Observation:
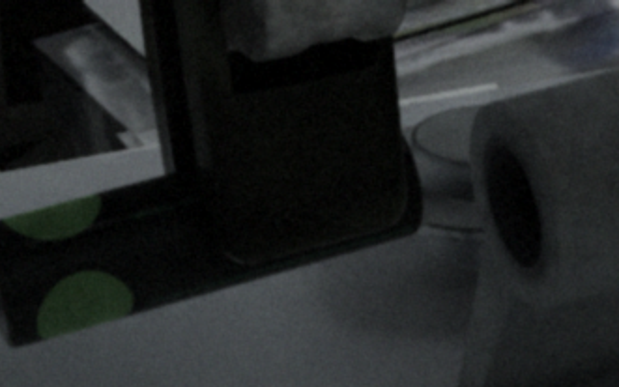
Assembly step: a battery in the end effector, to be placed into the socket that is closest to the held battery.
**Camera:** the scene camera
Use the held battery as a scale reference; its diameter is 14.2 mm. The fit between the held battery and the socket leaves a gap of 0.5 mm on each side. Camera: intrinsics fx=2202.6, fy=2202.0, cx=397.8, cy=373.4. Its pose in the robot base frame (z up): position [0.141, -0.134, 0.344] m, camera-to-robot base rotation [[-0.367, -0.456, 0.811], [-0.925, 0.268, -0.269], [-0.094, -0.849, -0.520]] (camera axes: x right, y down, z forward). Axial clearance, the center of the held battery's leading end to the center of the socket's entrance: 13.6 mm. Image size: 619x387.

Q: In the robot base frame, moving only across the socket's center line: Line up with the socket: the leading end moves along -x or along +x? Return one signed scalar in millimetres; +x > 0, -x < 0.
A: 0.0
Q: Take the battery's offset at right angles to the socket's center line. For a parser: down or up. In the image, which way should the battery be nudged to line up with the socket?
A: down
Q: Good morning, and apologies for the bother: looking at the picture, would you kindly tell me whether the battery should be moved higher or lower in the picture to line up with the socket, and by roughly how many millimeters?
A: Lower, by 7.1 mm
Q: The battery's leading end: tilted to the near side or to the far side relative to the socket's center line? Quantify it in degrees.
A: 0°
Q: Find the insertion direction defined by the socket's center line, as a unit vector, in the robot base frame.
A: [0.02, -1.00, 0.00]
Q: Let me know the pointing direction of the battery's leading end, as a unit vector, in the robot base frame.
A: [0.02, -1.00, 0.00]
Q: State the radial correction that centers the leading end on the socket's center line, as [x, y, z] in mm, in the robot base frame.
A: [0.0, 0.0, -8.1]
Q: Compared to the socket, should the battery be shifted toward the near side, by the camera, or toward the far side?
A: Toward the far side, 3.8 mm.
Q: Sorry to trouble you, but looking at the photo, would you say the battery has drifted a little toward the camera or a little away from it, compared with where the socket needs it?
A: toward
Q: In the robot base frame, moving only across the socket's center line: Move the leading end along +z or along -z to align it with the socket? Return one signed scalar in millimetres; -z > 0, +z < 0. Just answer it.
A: +8.1
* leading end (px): [402, 174]
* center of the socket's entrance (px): [513, 206]
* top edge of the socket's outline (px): [496, 145]
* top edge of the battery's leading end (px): [386, 115]
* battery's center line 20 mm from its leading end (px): [241, 219]
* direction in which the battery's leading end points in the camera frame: [0.92, -0.28, 0.29]
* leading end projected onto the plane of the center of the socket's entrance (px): [508, 145]
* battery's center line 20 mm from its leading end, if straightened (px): [241, 218]
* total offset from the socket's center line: 8.1 mm
